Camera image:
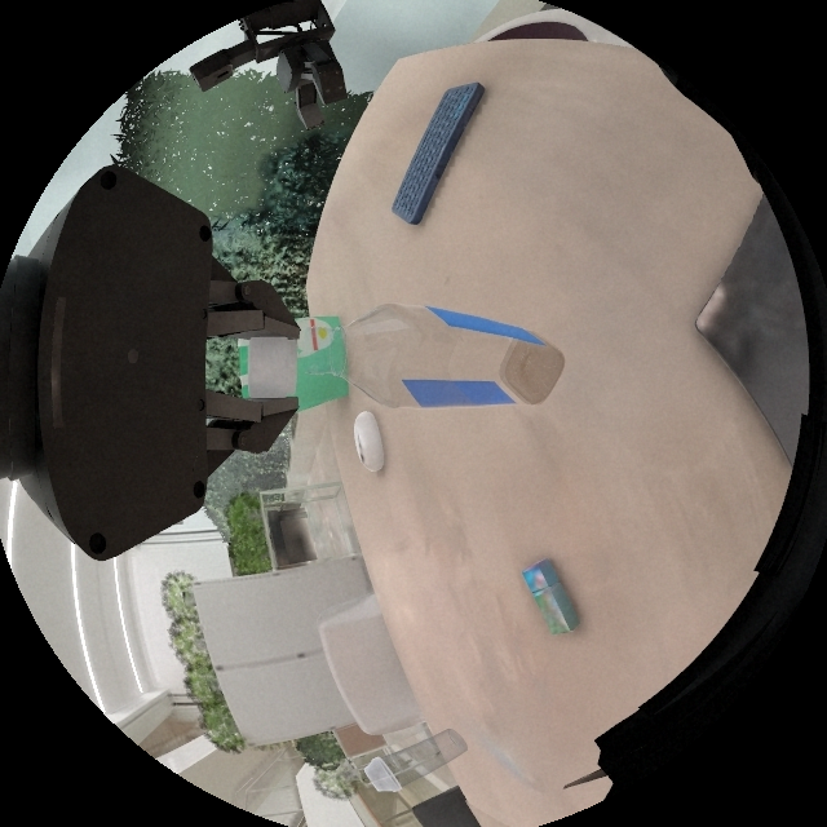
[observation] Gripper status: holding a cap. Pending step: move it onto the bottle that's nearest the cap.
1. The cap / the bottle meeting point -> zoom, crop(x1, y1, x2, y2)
crop(210, 280, 350, 420)
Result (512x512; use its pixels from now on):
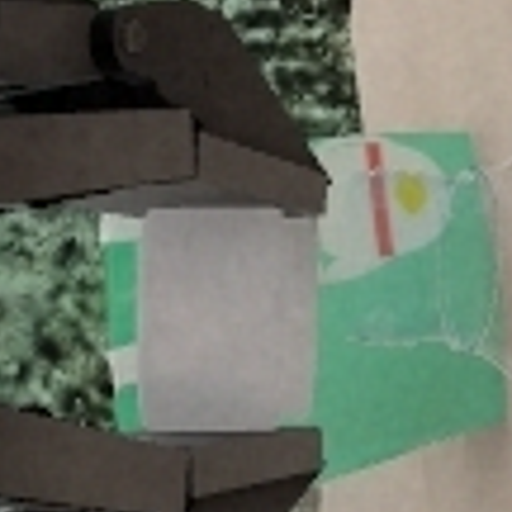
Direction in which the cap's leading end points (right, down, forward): [0.88, -0.03, 0.48]
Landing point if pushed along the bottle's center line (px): (366, 318)
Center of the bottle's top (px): (364, 257)
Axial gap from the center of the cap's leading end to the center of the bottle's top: 8.9 mm
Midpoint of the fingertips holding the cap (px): (245, 323)
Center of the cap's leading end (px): (307, 318)
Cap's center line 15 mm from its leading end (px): (206, 318)
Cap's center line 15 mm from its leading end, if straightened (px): (206, 318)
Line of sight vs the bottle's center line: 78.0°
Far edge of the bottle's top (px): (347, 258)
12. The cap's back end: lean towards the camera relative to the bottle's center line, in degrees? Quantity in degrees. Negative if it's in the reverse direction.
-3.6
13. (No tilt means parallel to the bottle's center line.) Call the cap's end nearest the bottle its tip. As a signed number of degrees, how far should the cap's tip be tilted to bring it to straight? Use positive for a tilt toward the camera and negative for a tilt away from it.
-3.6°
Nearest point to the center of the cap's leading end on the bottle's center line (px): (306, 255)
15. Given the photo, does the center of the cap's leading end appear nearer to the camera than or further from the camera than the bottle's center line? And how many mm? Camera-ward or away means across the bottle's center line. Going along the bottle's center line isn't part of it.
Can't tell exactly from this view: probably between 5.0 mm nearer and 10.0 mm further. I'd look again from closer, or from another side.
